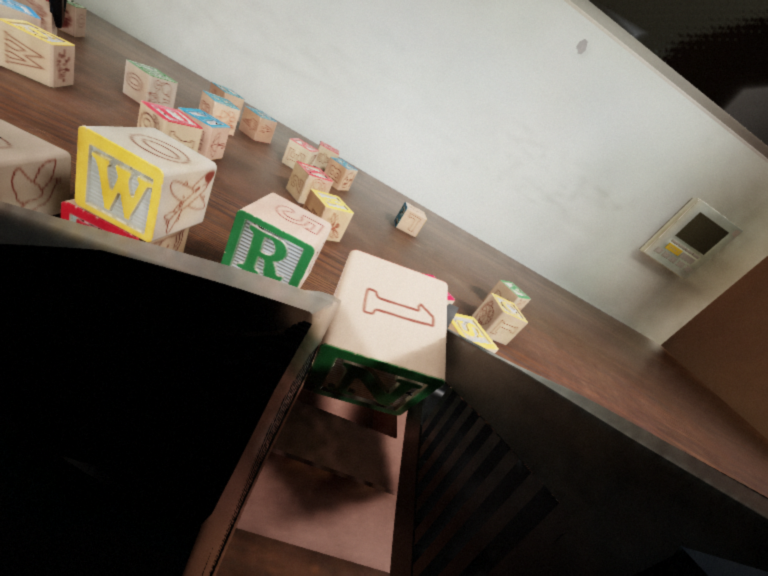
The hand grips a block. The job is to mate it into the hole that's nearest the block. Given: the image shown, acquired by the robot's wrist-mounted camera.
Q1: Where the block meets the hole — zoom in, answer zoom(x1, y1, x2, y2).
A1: zoom(200, 240, 470, 510)
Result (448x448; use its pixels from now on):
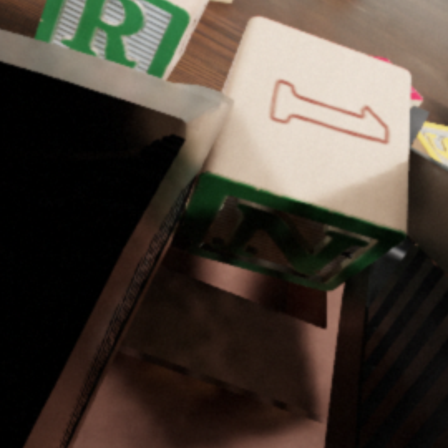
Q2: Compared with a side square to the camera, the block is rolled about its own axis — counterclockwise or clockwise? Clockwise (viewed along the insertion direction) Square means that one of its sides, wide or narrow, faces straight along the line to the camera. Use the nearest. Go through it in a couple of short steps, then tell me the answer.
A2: Across its bottom, its midline runs from [194, 171] to [339, 215]
Square to the camera, that would run from [206, 150] to [332, 239]
So it's rolled about 20° counterclockwise
So: counterclockwise
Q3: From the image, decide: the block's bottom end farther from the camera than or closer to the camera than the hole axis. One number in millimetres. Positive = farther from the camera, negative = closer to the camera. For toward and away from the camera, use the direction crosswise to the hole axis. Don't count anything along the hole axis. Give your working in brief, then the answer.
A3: Bottom at [268, 194], hole at [250, 218]
Gap along the axis ≈ 8.1 mm
Pushed straight in, it lands at [250, 221]
Its miss has a component of 2.0 px closer to the camera
Scale that way ≈ 3.51 px/mm
Offset = 2.0 / 3.51 = 0.6 mm
So: -0.6
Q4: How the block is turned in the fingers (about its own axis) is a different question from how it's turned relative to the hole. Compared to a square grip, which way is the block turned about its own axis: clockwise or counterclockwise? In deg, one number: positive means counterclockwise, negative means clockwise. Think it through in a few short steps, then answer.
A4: Across its bottom, its midline runs from [194, 171] to [339, 215]
Square in the fingers, that would run from [196, 168] to [339, 219]
So it's rolled about 3° counterclockwise
So: 3
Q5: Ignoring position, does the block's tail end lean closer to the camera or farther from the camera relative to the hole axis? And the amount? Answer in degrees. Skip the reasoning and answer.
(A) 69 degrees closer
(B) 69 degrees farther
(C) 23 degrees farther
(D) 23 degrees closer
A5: D
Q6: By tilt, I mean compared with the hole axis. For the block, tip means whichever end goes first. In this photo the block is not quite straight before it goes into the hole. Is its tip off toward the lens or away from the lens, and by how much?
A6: Away from the lens, 23°
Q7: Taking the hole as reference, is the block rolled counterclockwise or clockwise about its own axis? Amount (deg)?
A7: 3 degrees counterclockwise
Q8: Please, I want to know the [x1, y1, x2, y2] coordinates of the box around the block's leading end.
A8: [169, 108, 347, 293]
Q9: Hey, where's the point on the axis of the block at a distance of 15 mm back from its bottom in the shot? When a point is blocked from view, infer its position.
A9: [293, 158]
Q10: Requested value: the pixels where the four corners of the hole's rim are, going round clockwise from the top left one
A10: [190, 130], [327, 193], [326, 330], [138, 256]
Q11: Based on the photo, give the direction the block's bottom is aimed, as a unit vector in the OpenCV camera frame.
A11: [-0.33, 0.57, 0.75]
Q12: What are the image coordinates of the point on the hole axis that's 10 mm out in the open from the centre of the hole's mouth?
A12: [273, 185]
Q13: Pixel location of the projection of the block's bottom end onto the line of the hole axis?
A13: [268, 192]
